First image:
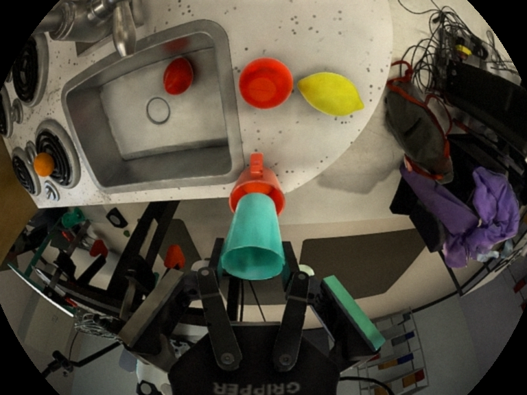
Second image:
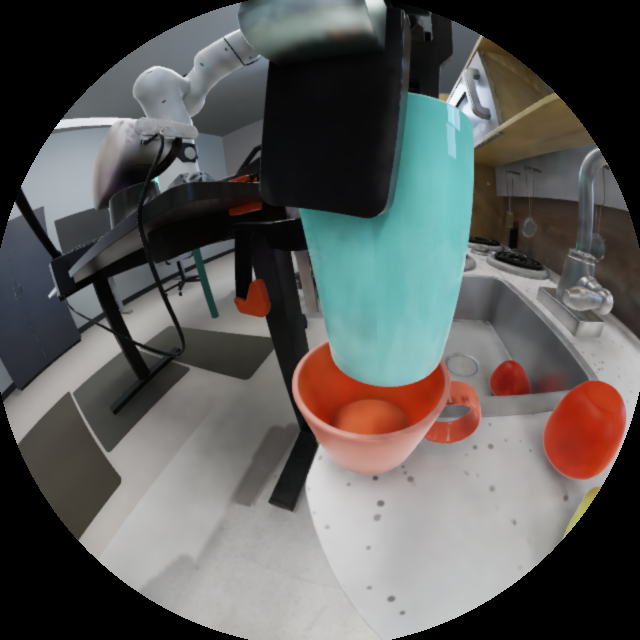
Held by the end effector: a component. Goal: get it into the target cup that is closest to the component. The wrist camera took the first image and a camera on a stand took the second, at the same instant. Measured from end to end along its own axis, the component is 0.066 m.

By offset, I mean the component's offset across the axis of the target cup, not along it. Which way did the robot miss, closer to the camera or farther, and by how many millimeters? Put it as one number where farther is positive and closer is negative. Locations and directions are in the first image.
-5.0 mm
